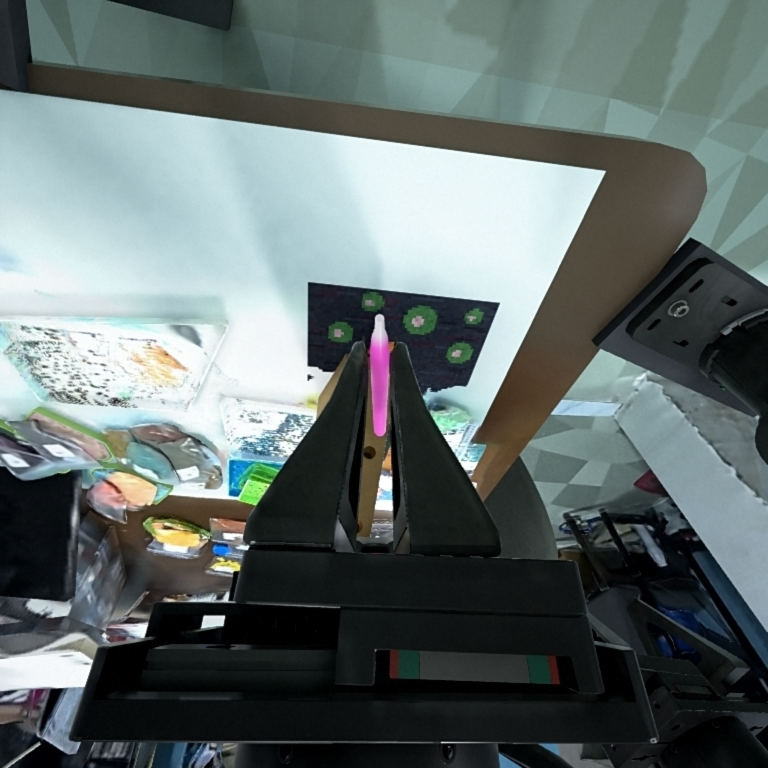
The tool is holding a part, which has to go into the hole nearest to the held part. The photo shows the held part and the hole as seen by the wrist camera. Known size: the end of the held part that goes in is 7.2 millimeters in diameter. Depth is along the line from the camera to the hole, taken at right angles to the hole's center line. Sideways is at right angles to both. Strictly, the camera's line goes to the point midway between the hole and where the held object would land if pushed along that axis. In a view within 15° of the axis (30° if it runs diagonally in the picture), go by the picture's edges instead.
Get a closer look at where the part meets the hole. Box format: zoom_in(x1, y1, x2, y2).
zoom_in(330, 390, 430, 490)
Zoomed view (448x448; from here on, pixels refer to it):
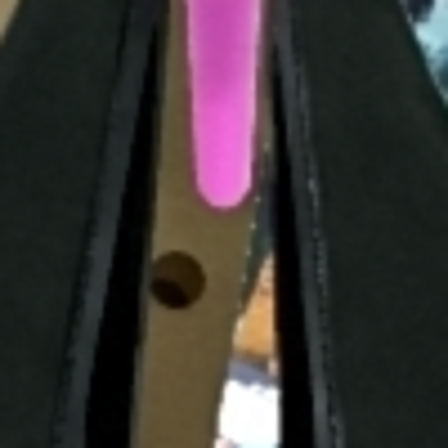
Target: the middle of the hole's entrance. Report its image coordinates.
[176, 280]
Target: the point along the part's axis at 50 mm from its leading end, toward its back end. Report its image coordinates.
[223, 52]
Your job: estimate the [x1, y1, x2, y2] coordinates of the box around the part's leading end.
[199, 163, 247, 209]
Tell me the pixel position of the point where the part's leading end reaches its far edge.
[234, 165]
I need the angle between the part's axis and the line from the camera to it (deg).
17°
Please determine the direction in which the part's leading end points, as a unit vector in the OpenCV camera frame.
[-0.01, 0.41, 0.91]
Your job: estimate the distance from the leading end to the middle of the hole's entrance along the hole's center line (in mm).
24.0 mm
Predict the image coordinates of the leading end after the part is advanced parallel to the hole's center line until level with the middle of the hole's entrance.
[195, 236]
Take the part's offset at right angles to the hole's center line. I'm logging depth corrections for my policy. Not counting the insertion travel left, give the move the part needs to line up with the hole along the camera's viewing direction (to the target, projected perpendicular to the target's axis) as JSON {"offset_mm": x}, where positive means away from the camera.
{"offset_mm": -7.3}
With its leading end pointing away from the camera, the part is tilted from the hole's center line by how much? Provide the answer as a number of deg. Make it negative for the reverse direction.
6
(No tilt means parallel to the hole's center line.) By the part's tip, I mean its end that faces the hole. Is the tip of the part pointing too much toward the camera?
No
